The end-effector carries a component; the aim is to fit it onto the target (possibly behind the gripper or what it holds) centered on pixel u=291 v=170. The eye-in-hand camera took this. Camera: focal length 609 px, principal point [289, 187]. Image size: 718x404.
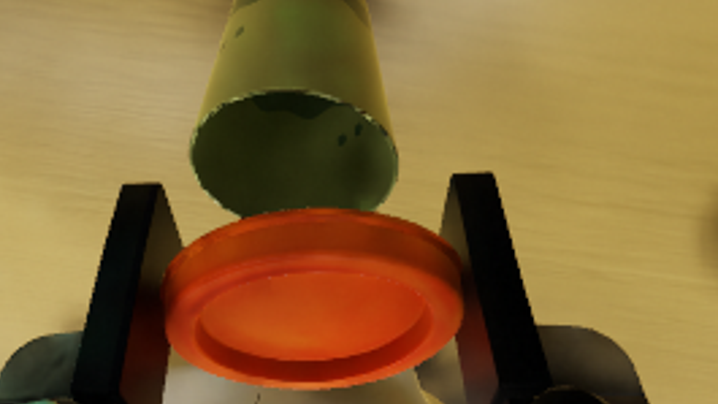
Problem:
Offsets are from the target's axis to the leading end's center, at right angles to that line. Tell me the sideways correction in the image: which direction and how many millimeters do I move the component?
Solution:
Left, 7.2 mm
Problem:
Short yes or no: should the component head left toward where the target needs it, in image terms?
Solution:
Yes
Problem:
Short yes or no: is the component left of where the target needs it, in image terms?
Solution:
No
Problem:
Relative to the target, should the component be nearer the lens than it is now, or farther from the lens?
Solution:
Farther
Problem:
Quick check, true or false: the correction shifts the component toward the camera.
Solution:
False
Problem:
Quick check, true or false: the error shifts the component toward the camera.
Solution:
True
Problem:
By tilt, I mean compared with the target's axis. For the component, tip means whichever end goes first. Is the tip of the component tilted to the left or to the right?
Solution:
The tip is tilted to the left.
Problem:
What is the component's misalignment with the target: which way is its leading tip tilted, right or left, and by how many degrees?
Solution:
Left, 8 degrees
